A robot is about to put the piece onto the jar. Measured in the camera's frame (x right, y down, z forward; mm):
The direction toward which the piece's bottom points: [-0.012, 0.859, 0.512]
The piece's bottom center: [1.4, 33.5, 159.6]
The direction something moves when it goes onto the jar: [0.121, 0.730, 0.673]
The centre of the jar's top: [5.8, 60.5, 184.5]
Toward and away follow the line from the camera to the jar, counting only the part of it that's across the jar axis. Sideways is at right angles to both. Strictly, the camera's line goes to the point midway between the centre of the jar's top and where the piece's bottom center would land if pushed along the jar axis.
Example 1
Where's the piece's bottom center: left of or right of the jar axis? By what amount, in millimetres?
Right, 0.1 mm
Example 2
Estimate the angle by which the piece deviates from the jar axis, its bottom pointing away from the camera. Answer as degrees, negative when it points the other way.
-11
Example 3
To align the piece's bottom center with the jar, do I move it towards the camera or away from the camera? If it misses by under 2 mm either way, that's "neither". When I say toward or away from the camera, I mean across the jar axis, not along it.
neither
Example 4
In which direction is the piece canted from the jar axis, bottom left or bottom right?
Left
